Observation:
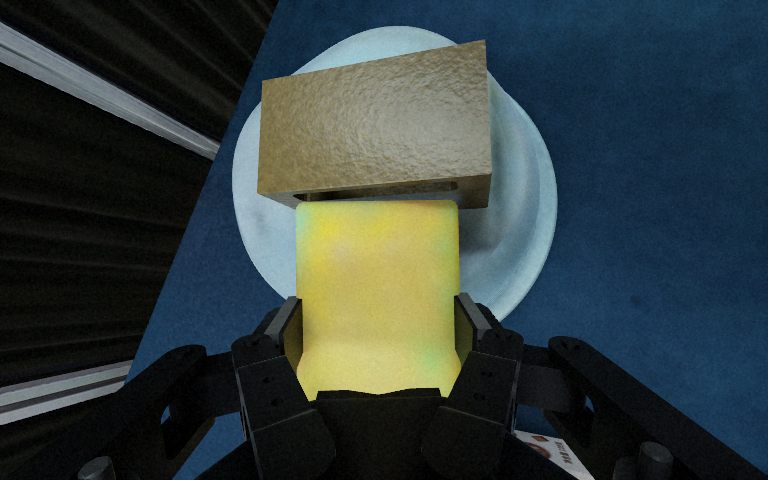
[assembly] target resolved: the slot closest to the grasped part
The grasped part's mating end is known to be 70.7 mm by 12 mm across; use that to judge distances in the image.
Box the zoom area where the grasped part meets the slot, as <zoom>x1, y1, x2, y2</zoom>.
<zoom>280, 160, 590, 470</zoom>
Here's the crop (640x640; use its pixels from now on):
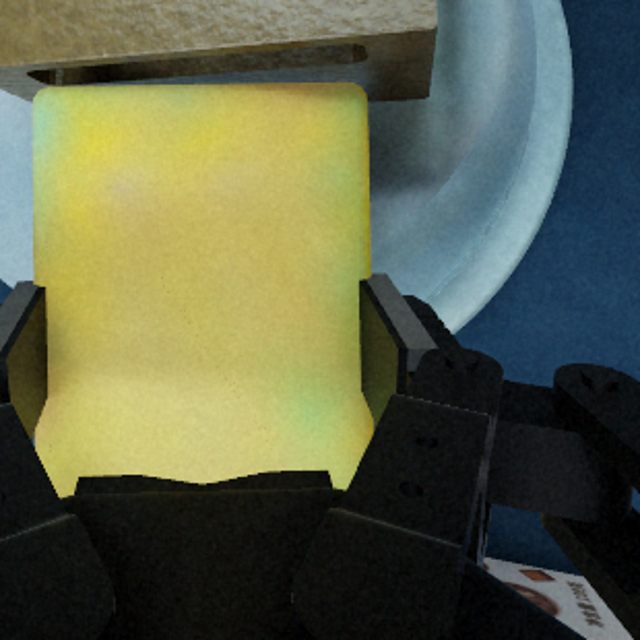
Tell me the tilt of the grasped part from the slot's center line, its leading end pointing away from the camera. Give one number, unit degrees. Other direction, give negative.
-8
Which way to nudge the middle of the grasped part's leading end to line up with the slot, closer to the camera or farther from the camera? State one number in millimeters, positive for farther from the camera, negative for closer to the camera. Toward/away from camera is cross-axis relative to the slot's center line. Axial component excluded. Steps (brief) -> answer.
Leading end at (201, 85), slot at (190, 67)
Gap along the axis ≈ 3.0 mm
Pushed straight in, it lands at (201, 71)
Its miss has a component of 4.4 px farther from the camera
Scale that way ≈ 1.29 px/mm
Offset = 4.4 / 1.29 = 3.4 mm
Final answer: -3.4
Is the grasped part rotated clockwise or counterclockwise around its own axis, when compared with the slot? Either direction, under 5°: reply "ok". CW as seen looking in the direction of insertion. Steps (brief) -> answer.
Across its leading end, its midline runs from (41, 86) to (359, 83)
Matched to the slot, that would run from (56, 91) to (363, 78)
So it's rolled about 16° clockwise
Final answer: clockwise
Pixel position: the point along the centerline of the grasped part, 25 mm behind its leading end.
(202, 201)
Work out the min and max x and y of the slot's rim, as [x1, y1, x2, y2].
[20, 42, 368, 86]
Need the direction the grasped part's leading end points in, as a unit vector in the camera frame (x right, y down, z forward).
[-0.01, -1.00, 0.01]
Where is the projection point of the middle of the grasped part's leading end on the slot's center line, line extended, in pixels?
(190, 80)
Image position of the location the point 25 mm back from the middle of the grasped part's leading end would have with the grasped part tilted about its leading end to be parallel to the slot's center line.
(201, 201)
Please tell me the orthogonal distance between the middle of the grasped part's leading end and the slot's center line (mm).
4.0
